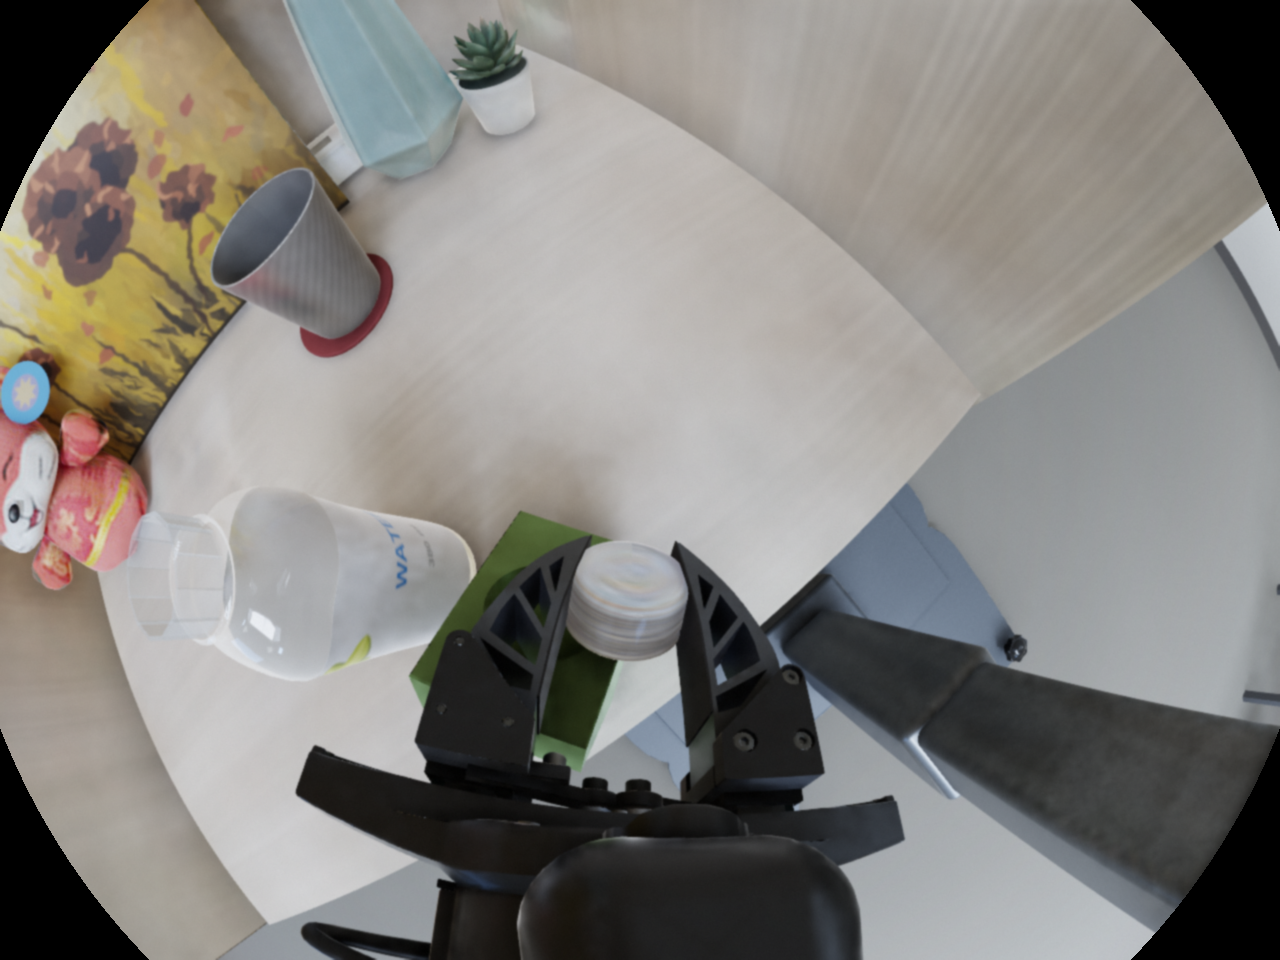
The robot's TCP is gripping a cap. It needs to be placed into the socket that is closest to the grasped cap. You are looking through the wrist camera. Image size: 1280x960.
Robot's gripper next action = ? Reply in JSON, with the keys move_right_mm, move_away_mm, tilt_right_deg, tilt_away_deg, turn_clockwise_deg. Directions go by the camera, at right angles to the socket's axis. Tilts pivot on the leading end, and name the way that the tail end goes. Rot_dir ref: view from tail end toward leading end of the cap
{"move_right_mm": -28.7, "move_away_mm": 6.9, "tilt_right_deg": 1, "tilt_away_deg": -12, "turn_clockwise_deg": 0}
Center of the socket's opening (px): x=543, y=609
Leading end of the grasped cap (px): x=623, y=619
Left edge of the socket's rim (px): x=485, y=599
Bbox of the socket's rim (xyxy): [483, 565, 602, 661]
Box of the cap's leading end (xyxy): [563, 582, 681, 662]
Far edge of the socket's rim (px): x=552, y=566
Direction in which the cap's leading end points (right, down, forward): [-0.17, 0.90, 0.41]
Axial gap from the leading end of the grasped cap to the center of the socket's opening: 10.9 mm
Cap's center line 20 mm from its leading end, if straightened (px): x=632, y=582
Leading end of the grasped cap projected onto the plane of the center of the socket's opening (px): x=618, y=636
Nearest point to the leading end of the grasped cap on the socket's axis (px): x=543, y=591
